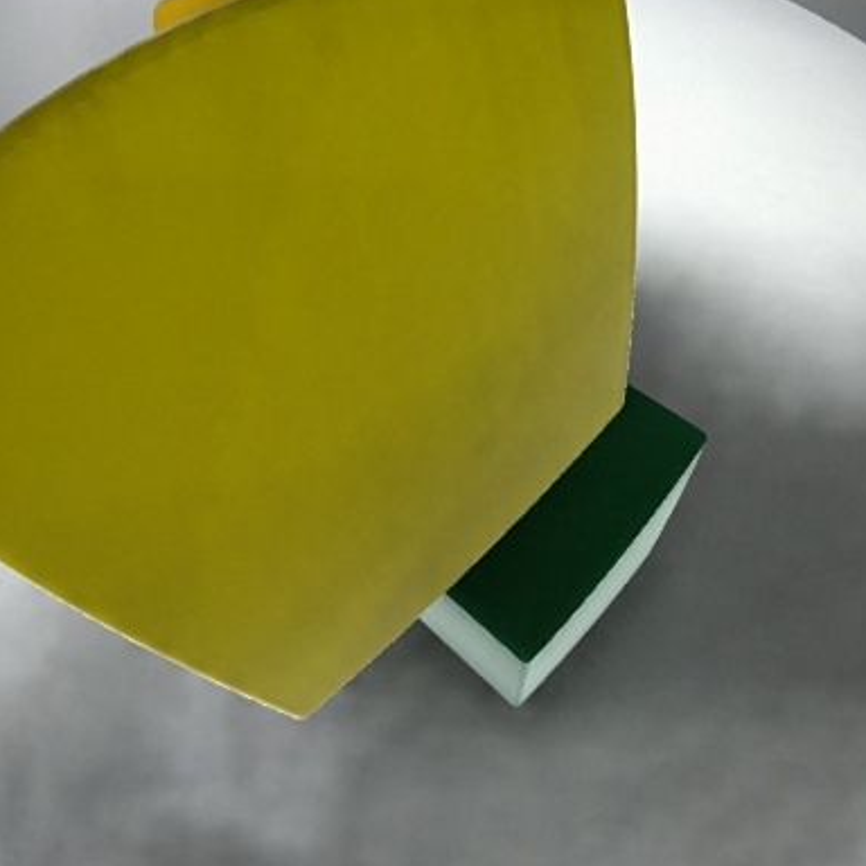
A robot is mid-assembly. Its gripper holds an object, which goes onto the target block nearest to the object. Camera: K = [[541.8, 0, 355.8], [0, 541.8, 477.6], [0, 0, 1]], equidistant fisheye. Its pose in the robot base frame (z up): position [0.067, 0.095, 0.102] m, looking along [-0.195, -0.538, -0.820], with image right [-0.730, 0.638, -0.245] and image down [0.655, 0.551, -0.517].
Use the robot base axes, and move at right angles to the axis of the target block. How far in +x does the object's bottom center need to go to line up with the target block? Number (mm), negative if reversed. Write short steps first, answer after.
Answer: Move right ≈ 23.1 mm, along [-0.81, 0.59, 0.00]
Move away from the camera ≈ 7.0 mm, along [-0.59, -0.81, 0.00]
x: 23.1 × -0.81 + 7.0 × -0.59 = -22.8 mm
=> -22.8
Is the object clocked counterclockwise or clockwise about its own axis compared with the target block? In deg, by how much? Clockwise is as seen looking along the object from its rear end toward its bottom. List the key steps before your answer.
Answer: Across its bottom, its midline runs from (190, 567) to (474, 323)
Matched to the target block, that would run from (191, 569) to (471, 322)
So it's rolled about 1° clockwise
=> Clockwise, 1 deg
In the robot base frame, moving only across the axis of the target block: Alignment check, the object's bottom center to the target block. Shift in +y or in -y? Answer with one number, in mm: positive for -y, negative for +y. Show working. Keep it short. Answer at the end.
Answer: Move right ≈ 23.1 mm, along [-0.81, 0.59, 0.00]
Move away from the camera ≈ 7.0 mm, along [-0.59, -0.81, 0.00]
y: 23.1 × 0.59 + 7.0 × -0.81 = 8.0 mm
=> -8.0
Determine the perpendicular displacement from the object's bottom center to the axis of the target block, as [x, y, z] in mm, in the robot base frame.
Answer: [-22.8, 8.0, 0.0]
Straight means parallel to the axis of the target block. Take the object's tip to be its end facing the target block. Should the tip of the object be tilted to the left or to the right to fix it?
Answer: The tip should be tilted to the left.
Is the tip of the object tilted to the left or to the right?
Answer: The tip is tilted to the right.
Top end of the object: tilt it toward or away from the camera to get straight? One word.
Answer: toward
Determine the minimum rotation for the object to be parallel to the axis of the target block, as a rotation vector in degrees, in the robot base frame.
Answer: [-4, -1, 0]
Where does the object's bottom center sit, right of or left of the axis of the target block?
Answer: Left
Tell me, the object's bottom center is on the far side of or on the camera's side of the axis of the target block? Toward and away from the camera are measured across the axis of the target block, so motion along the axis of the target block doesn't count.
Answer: Camera's side
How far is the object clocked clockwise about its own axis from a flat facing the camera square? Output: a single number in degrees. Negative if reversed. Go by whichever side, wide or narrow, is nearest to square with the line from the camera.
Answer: -17
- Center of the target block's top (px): (511, 447)
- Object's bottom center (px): (341, 435)
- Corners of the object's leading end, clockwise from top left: (126, 463), (364, 272), (626, 406), (302, 725)
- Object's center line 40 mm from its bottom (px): (184, 138)
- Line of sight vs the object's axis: 43 deg
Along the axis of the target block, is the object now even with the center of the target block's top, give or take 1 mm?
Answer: No
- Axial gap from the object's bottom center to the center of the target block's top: 21.1 mm
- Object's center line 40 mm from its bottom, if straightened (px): (202, 137)
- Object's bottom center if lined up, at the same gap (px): (508, 356)
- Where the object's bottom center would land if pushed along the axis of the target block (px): (377, 514)
